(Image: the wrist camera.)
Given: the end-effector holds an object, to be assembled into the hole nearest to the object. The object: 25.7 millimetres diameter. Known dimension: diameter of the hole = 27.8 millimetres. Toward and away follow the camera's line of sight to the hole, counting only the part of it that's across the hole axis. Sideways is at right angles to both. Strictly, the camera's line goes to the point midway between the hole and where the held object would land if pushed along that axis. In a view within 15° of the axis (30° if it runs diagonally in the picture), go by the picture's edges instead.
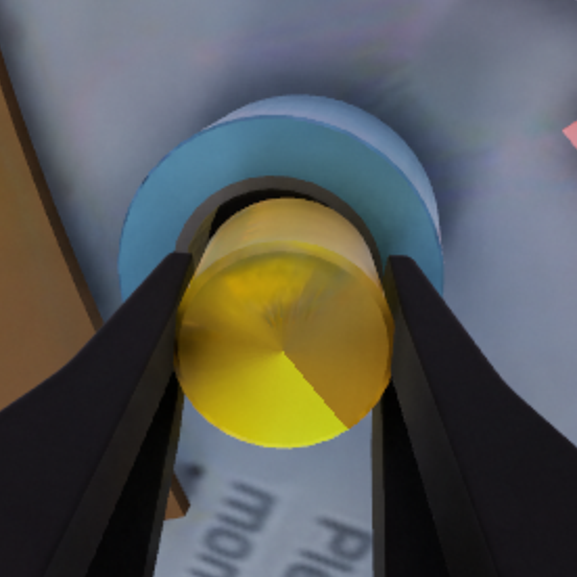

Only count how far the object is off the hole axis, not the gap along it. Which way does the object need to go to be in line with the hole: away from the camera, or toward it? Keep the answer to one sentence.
It needs to go away from the camera.
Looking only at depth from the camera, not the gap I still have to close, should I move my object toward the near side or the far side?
Toward the far side.
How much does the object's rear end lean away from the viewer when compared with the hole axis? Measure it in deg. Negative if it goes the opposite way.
-6
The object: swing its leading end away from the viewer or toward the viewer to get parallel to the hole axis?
toward
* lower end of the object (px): (287, 284)
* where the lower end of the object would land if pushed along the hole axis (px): (289, 279)
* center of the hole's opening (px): (275, 279)
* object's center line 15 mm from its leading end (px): (285, 315)
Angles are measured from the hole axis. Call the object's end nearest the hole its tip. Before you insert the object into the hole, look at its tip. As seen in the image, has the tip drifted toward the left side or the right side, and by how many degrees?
The left side, 5 degrees
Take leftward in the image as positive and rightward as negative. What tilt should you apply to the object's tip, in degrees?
-5°
